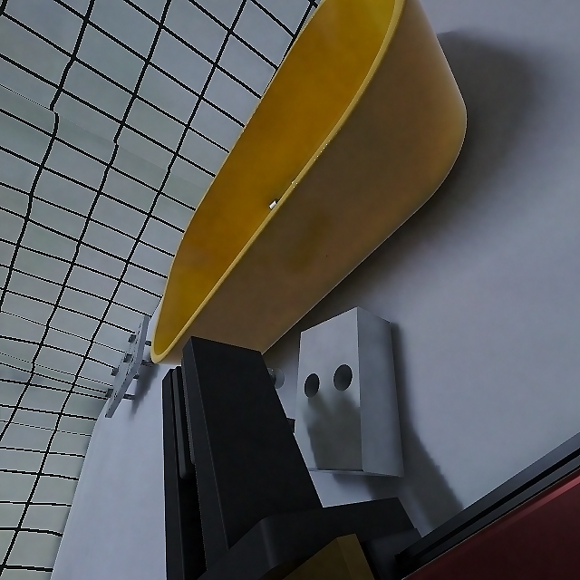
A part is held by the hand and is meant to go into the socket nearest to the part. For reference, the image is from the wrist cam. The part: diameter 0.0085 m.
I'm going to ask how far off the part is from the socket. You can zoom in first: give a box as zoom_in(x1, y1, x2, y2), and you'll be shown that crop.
zoom_in(240, 330, 340, 430)
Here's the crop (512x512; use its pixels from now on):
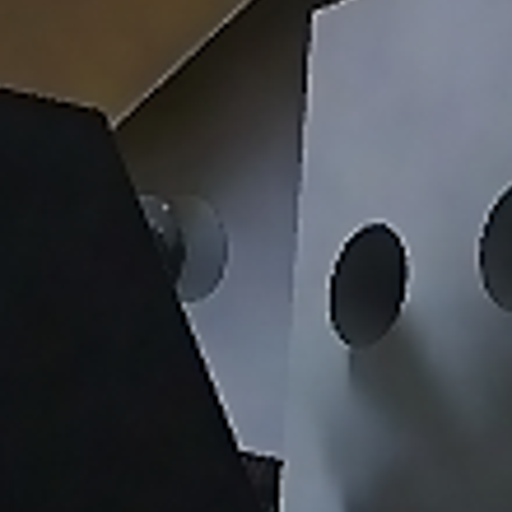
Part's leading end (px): (192, 248)
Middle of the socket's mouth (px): (367, 285)
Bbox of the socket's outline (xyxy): [329, 224, 407, 348]
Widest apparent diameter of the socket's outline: 126 px
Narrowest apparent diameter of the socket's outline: 75 px
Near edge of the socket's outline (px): (404, 295)
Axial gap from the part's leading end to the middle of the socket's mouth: 15 mm
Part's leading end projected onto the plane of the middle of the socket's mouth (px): (337, 289)
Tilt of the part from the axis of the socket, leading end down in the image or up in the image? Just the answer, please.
Up
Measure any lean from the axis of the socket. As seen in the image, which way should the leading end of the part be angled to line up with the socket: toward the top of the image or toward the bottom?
bottom
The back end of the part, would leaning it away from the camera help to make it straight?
Yes
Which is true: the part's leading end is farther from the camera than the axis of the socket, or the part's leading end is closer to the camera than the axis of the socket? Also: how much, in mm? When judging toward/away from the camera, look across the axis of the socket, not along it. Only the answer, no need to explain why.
Farther, 4 mm
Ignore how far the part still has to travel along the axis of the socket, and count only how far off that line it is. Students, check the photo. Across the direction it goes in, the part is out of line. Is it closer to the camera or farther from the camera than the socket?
Farther
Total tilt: 20 deg
